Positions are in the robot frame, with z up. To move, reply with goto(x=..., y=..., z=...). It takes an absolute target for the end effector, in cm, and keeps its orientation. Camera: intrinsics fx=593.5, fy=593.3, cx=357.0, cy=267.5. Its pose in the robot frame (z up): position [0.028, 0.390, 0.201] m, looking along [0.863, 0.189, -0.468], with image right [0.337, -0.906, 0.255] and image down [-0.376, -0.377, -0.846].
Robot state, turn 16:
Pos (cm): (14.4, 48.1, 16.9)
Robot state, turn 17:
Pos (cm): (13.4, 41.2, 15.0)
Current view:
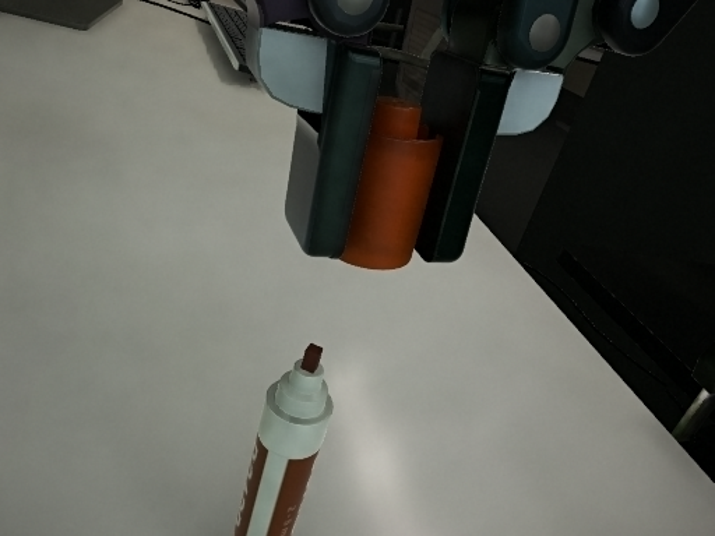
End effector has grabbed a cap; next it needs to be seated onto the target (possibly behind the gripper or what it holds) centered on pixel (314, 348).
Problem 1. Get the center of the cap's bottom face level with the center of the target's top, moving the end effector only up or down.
goto(x=13.4, y=41.2, z=11.6)
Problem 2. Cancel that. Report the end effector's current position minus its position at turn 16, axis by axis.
(-1.0, -6.9, -1.9)
